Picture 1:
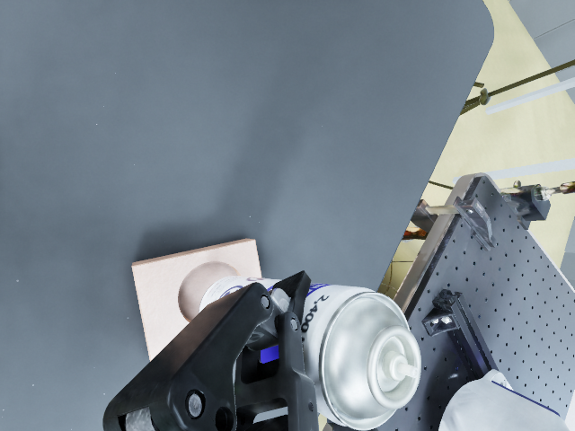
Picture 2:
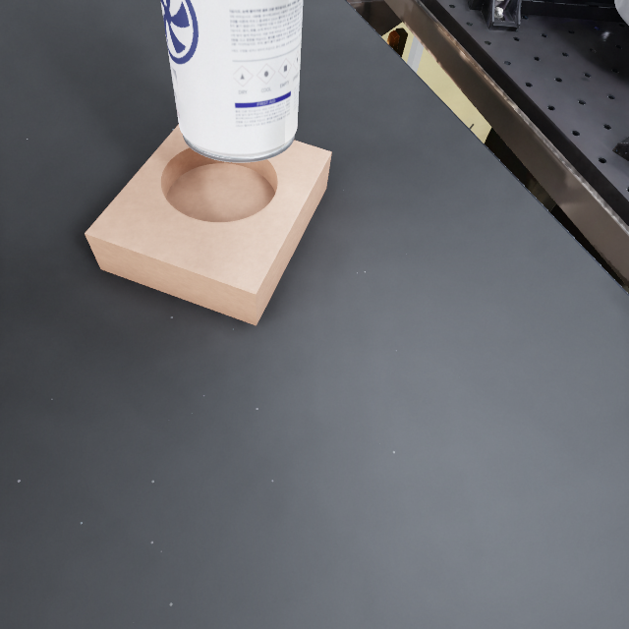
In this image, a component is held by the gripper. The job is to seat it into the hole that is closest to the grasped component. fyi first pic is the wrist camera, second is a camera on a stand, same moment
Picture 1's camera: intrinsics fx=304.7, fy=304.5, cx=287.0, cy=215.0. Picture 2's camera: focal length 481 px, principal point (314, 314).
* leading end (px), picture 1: (230, 309)
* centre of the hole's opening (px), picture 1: (213, 295)
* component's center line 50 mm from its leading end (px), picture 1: (255, 317)
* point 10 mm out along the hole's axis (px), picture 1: (215, 297)
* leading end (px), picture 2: (239, 133)
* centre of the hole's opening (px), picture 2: (220, 179)
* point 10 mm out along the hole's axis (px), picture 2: (219, 165)
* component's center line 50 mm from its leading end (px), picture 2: (234, 28)
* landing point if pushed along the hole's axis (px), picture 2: (241, 176)
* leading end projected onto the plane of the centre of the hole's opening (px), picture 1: (223, 302)
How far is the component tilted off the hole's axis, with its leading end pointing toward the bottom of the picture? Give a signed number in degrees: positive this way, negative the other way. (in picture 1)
5
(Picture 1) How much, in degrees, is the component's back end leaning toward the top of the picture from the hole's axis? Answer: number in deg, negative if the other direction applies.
5
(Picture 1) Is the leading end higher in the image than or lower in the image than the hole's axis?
lower
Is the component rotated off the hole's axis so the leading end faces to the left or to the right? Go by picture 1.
left
